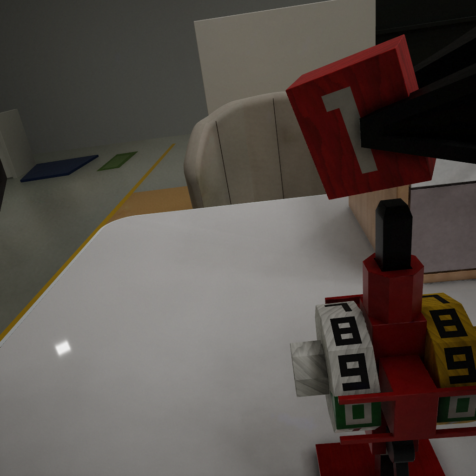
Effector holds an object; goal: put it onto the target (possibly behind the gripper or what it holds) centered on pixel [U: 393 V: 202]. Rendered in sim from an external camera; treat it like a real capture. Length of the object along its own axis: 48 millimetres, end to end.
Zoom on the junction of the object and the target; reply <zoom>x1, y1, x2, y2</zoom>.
<zoom>286, 30, 476, 220</zoom>
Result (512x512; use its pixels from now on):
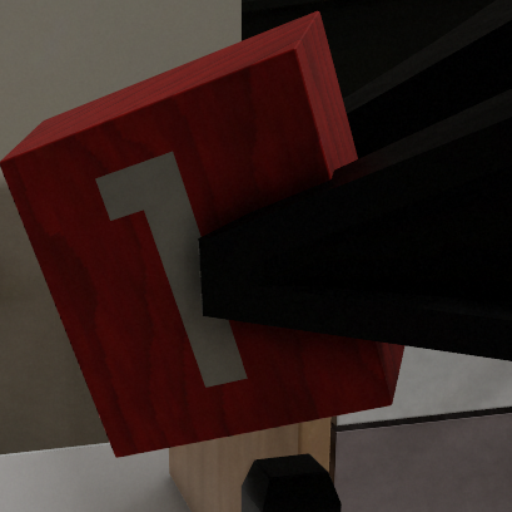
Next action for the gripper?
Swing the object's top 16° right and 8° away from the camera, pivoting on its bottom. Roll it 23° counterclockwise, as seen from its top. Shift the object 4.9 mm right and 5.2 mm away from the camera. Then push it straight on.
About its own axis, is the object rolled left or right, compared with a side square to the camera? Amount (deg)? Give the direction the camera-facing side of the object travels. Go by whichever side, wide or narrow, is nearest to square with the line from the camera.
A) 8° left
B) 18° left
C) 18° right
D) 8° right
B
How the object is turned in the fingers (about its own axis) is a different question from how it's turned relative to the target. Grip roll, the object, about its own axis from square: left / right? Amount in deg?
17° left
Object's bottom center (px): [256, 403]
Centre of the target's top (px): [289, 464]
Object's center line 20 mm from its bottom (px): [216, 281]
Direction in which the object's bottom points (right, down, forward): [0.43, 0.81, 0.41]
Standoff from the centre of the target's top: 11.9 mm
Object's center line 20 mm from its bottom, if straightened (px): [257, 268]
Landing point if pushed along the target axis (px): [255, 477]
